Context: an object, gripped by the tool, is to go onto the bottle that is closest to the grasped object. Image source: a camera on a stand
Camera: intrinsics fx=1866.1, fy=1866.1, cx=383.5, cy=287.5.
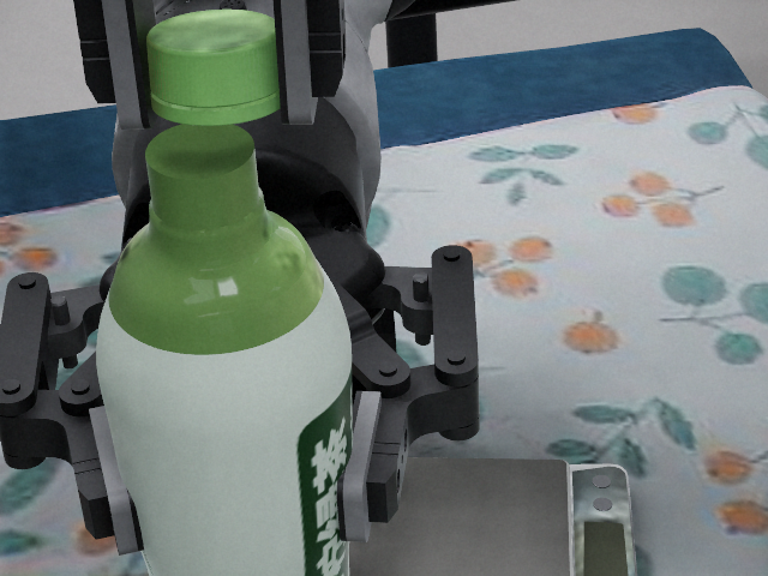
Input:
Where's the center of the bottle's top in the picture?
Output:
(199, 149)

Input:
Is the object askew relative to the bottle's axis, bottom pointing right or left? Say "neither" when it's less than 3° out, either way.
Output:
neither

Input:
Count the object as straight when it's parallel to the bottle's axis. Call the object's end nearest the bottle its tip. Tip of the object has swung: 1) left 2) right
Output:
1

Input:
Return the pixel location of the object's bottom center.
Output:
(220, 101)

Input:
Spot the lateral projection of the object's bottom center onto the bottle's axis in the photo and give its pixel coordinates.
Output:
(192, 88)

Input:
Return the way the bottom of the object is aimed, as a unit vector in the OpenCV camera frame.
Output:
[0.04, 0.89, 0.44]

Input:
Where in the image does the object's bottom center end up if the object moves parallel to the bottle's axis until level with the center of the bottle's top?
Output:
(227, 162)

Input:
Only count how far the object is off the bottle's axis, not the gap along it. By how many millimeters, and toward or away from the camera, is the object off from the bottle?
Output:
7 mm toward the camera.

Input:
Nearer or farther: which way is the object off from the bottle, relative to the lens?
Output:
Nearer

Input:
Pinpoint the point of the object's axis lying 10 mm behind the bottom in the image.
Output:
(216, 58)

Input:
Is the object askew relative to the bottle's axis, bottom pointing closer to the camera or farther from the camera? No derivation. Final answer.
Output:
Closer

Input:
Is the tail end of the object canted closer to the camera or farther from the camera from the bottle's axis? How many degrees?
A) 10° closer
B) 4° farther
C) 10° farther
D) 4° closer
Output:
C
